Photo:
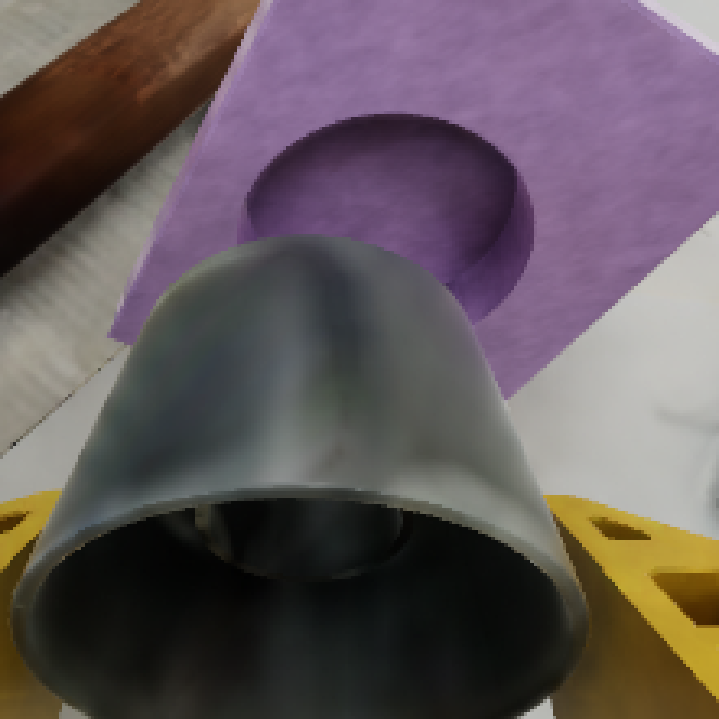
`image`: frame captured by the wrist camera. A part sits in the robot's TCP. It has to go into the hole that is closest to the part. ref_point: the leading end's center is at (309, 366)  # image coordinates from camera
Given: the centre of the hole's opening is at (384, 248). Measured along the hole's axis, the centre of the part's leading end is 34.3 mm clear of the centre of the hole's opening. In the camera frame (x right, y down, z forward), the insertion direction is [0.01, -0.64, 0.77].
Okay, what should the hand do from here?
Tilt the part's rear end 3 deg to the far side, pivoting on its leading end. Shift the part 13.7 mm right and 3.8 mm to the far side. Then slide it straight in.
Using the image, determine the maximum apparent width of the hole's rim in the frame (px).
299 px
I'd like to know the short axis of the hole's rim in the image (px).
236 px
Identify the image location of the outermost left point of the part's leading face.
(146, 372)
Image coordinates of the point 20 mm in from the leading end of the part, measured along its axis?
(306, 473)
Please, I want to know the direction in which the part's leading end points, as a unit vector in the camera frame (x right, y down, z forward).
[0.00, -0.60, 0.80]
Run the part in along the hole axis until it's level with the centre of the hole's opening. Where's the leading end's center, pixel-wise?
(313, 235)
